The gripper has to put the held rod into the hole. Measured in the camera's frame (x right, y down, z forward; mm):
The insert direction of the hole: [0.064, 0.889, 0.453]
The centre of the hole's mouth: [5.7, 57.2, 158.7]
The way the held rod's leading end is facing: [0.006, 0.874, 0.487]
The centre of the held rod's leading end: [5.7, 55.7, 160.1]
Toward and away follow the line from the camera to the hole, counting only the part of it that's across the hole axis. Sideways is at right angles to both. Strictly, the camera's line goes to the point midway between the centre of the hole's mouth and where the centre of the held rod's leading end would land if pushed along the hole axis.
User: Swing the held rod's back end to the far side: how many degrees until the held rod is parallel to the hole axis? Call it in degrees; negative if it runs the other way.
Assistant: 2
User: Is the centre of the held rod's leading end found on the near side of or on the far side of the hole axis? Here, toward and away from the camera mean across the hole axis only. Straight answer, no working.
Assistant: far side
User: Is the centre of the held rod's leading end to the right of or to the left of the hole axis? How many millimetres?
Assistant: right, 0.1 mm
